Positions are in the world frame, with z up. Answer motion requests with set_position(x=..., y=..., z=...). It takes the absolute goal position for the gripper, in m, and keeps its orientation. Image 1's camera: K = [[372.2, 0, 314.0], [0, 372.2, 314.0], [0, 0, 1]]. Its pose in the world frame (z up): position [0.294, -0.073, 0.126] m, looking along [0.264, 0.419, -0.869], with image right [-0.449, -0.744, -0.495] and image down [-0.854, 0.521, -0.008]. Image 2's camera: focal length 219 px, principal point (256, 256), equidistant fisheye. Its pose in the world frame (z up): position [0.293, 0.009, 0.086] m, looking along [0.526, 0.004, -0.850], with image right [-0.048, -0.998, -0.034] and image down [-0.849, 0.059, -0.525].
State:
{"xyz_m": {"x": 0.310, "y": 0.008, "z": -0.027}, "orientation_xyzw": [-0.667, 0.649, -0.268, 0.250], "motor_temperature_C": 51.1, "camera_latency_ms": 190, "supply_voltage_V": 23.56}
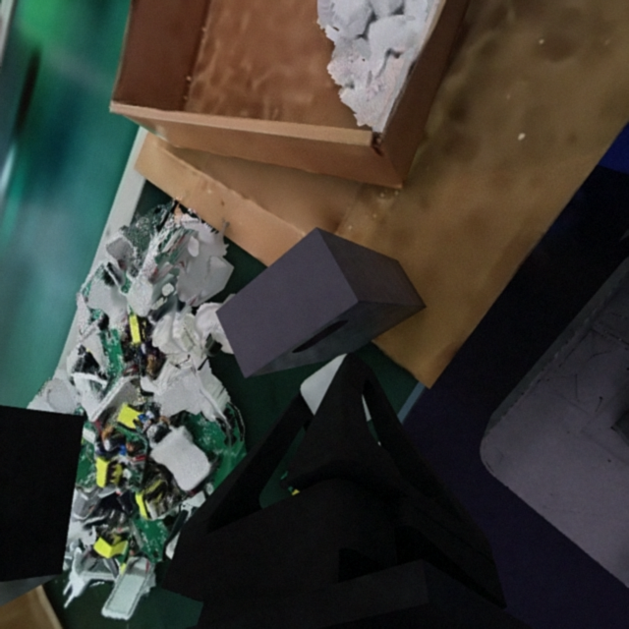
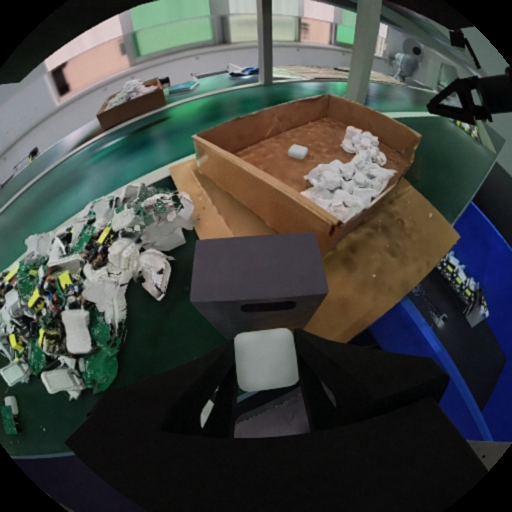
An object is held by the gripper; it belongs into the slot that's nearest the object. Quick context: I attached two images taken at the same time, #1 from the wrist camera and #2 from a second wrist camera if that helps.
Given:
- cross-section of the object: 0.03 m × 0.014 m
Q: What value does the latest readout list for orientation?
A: [-0.667, 0.649, -0.268, 0.250]
